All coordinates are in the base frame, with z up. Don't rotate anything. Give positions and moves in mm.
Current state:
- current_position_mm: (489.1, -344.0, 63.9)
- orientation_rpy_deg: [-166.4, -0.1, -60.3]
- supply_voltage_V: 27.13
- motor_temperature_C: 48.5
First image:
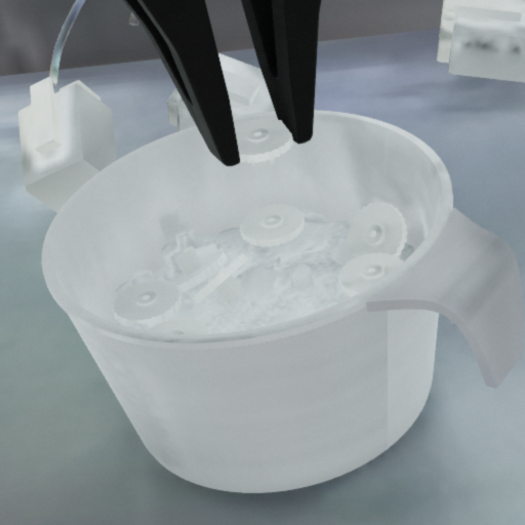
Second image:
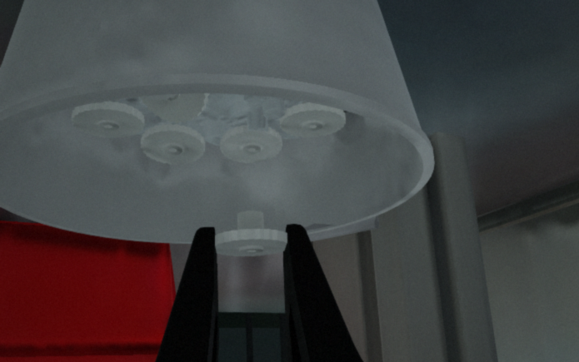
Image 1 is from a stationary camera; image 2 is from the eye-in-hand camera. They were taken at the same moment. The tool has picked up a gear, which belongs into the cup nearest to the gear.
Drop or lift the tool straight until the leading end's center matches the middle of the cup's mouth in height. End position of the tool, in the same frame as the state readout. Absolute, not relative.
(489.1, -344.0, 56.6)

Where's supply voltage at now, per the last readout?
27.13 V
